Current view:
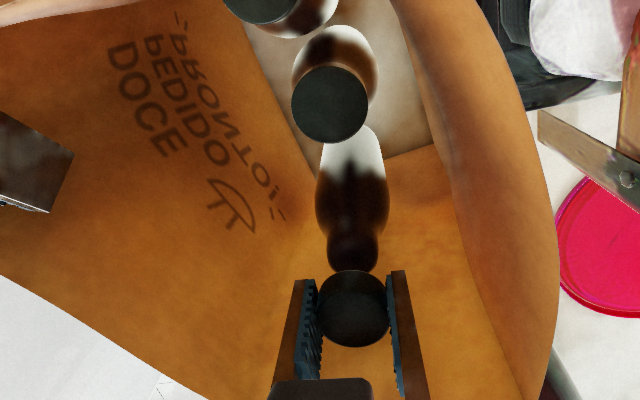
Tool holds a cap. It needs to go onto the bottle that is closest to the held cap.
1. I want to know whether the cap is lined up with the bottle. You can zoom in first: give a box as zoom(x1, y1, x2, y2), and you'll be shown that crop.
zoom(300, 230, 420, 350)
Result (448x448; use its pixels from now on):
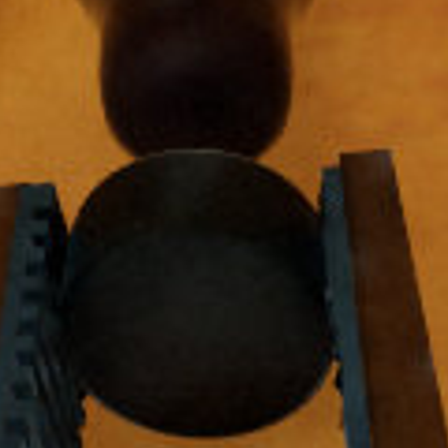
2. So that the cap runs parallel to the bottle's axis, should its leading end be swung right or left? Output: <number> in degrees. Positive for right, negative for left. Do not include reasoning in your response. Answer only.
-2
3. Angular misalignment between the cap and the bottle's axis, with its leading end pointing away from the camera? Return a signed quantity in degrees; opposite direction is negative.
0
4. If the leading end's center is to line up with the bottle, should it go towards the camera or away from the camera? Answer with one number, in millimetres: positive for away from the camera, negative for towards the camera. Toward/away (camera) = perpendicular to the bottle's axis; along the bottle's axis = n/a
-4.5
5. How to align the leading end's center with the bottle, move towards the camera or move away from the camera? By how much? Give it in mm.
Towards, 4.5 mm
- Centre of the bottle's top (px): (196, 118)
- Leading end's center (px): (198, 252)
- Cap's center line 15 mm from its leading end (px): (196, 342)
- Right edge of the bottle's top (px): (277, 118)
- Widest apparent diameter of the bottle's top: 159 px
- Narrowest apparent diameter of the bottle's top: 129 px
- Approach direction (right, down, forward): [0.07, -0.45, 0.89]
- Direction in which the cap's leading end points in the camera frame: [0.10, -0.44, 0.89]
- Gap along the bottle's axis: 21.0 mm
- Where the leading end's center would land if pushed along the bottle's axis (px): (197, 146)
